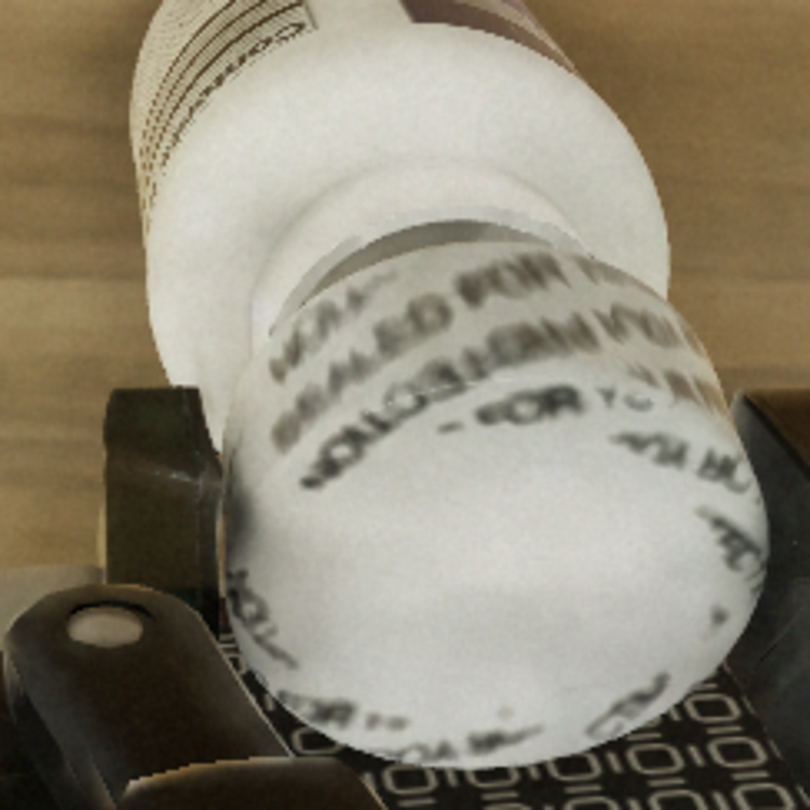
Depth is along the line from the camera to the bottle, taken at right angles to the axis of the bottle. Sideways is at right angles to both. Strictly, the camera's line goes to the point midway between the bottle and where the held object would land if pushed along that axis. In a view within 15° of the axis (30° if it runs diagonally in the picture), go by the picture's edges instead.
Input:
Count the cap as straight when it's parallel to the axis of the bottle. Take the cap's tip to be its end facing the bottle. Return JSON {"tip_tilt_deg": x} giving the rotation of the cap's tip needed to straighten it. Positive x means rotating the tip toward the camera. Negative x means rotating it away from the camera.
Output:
{"tip_tilt_deg": -15}

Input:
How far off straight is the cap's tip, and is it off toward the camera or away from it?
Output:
15°, toward the camera

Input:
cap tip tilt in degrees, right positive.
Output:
6

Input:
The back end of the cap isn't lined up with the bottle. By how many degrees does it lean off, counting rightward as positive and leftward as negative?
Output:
-6°

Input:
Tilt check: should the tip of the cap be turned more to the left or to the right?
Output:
left
